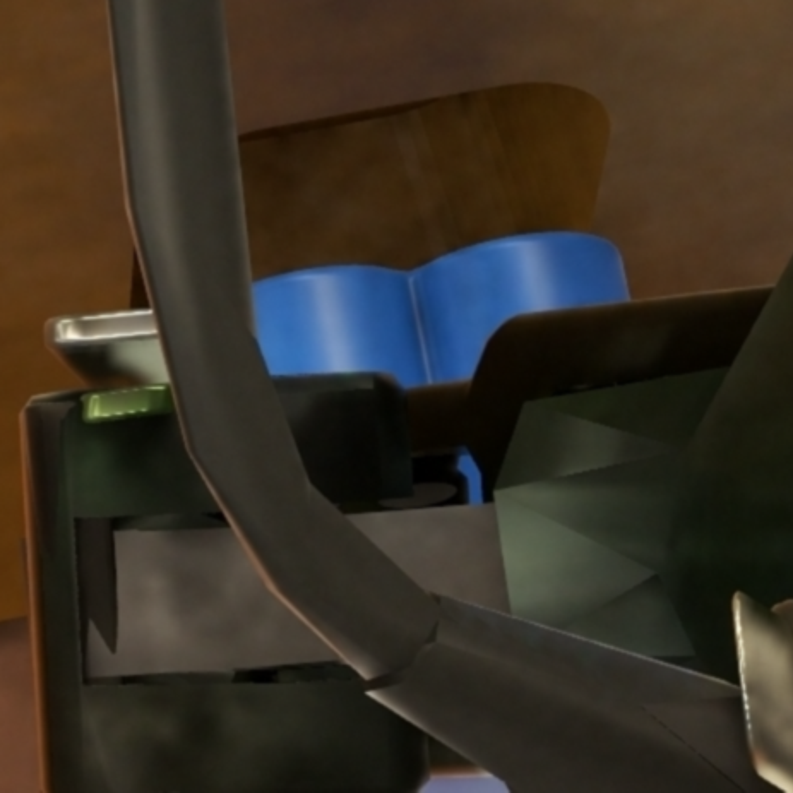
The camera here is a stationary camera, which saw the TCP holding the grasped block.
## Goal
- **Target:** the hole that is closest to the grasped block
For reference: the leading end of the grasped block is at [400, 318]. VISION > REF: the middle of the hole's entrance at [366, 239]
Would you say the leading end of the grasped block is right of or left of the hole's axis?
right
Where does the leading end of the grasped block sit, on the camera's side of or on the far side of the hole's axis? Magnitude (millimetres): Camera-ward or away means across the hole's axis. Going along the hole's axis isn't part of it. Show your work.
Leading end at [400, 318], hole at [366, 239]
Gap along the axis ≈ 9.2 mm
Pushed straight in, it lands at [371, 226]
Its miss has a component of 10.6 px towards the camera
Scale that way ≈ 5.97 px/mm
Offset = 10.6 / 5.97 = 1.8 mm
Answer: camera's side, 1.8 mm
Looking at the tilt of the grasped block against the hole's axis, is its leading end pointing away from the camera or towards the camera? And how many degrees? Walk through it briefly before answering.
If it were straight, the grasped block would be seen about 61° from end-on
It's seen about 73° from end-on
Its rear end leans 73 - 61 = 12° away from the camera, so its leading end points towards the camera
Answer: towards, 12°
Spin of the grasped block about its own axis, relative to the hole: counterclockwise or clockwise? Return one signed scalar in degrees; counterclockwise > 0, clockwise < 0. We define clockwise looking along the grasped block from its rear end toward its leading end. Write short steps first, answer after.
Across its leading end, its midline runs from [189, 353] to [609, 285]
Matched to the hole, that would run from [190, 347] to [607, 290]
So it's rolled about 4° counterclockwise
Answer: 4
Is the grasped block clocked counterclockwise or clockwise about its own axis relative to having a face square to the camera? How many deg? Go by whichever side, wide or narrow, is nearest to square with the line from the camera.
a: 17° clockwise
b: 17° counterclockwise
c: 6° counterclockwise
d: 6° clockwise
d
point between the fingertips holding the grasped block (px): [436, 584]
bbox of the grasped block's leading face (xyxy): [186, 214, 629, 416]
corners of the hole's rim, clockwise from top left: [141, 150], [624, 63], [571, 320], [122, 405]
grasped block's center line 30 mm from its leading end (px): [468, 666]
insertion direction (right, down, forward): [-0.26, -0.83, 0.49]
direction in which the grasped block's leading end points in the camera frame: [-0.18, -0.94, 0.30]
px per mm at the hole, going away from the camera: 6.0
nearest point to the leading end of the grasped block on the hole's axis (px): [394, 331]
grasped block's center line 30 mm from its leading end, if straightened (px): [497, 633]
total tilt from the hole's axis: 13°
